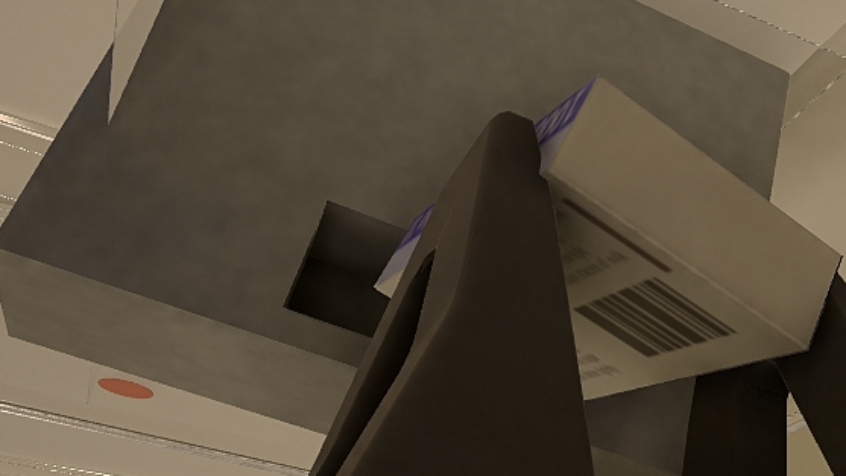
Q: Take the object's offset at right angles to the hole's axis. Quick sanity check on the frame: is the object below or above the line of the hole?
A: Below
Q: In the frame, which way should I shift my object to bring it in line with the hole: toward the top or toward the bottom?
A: top
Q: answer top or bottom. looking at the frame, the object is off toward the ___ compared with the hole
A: bottom
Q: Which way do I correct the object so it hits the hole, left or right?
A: left
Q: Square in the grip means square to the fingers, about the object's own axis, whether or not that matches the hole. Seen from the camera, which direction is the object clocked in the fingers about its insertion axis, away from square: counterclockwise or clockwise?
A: clockwise
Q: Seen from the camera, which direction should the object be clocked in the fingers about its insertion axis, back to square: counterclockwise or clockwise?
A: counterclockwise
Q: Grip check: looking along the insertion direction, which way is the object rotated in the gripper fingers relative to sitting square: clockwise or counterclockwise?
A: Clockwise
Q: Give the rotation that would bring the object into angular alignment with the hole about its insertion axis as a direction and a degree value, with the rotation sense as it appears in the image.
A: anticlockwise 9 deg
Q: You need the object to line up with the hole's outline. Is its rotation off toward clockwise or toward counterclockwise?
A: It's off toward clockwise.
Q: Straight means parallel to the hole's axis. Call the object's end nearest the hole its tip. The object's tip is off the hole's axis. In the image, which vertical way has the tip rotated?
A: Up
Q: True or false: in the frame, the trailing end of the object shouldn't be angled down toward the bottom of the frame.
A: True
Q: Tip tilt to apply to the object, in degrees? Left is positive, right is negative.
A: -6°
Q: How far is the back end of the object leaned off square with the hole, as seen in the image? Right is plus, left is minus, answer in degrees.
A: 6°
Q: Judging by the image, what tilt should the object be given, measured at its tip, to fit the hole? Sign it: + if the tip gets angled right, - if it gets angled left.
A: 6°
